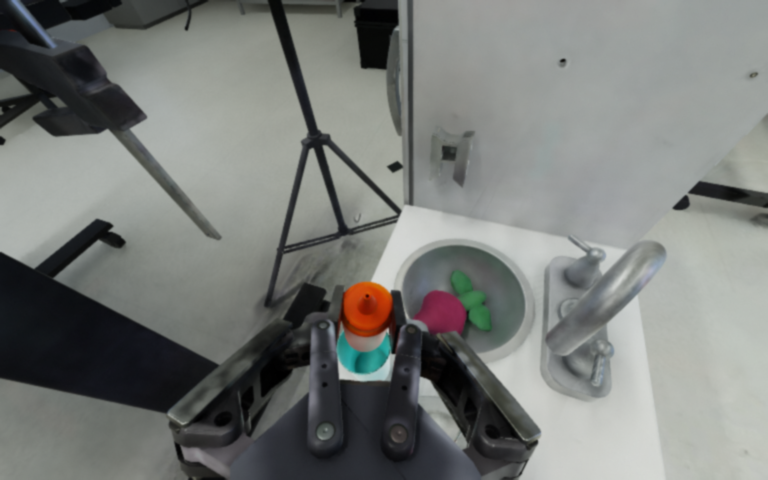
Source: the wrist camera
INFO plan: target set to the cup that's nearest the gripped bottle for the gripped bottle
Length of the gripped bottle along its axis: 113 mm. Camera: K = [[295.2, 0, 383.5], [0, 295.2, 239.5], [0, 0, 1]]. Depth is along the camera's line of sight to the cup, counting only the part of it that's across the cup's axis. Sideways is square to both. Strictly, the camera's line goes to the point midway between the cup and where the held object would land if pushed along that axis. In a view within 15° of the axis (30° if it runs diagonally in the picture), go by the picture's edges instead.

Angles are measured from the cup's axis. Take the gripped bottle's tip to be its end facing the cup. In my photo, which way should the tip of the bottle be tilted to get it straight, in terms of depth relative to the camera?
Toward the camera
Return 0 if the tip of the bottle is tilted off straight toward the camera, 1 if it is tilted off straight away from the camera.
1
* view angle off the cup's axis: 20 degrees
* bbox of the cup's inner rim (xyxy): [337, 320, 389, 373]
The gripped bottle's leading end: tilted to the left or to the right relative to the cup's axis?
left
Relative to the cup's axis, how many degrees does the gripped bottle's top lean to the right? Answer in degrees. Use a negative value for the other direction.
+4
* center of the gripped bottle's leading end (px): x=365, y=331
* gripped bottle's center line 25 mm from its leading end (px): x=365, y=325
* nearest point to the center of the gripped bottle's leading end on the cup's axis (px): x=362, y=342
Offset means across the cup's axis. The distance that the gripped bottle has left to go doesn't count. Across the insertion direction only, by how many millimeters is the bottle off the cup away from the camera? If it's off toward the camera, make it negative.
+9.1 mm
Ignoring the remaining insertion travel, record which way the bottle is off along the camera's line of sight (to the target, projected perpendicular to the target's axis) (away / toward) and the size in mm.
Away, 9.1 mm
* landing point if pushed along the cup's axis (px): x=365, y=333
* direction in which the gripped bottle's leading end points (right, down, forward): [-0.07, 0.45, 0.89]
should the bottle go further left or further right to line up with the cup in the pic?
further left
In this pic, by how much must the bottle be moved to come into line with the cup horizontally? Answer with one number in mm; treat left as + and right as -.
+5.4 mm
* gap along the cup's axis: 6.8 mm
